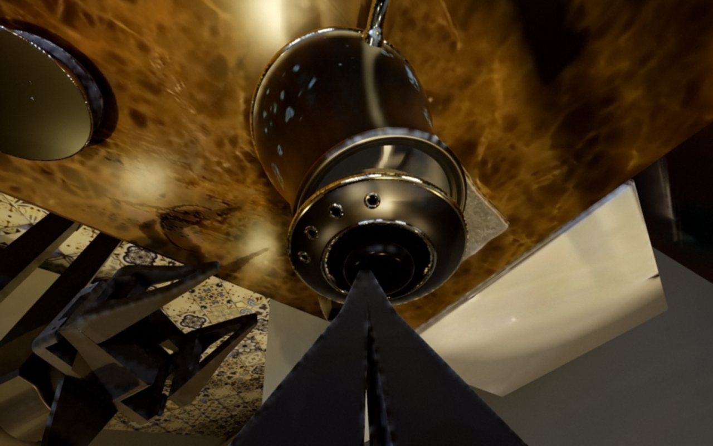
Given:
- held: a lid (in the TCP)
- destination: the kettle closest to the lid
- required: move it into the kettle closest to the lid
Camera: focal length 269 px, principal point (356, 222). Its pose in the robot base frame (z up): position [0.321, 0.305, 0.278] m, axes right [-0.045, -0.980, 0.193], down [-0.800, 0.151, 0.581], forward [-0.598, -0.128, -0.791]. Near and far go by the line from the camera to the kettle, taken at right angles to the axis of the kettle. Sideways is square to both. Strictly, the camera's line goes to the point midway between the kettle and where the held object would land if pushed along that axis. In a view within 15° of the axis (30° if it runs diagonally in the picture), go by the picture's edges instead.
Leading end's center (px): (374, 232)
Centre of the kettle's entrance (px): (384, 220)
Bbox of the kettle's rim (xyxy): [301, 140, 462, 277]
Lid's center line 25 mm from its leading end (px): (378, 271)
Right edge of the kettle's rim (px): (461, 186)
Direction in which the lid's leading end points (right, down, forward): [-0.01, -0.62, 0.79]
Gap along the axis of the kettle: 7.7 mm
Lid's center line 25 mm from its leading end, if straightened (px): (389, 269)
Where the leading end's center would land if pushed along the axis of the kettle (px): (371, 223)
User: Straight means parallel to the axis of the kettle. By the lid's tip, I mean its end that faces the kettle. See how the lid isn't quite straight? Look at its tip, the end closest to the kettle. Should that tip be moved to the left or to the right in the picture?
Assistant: Left
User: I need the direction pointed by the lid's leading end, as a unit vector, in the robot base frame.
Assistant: [0.02, -0.18, -0.98]
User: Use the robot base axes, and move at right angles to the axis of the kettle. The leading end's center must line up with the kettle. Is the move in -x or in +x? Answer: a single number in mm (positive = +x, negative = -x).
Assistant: +0.5
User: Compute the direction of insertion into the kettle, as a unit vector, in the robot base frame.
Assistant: [0.00, 0.00, -1.00]
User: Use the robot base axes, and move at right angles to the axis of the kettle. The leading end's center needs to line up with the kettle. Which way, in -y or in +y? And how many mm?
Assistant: -y, 7.0 mm
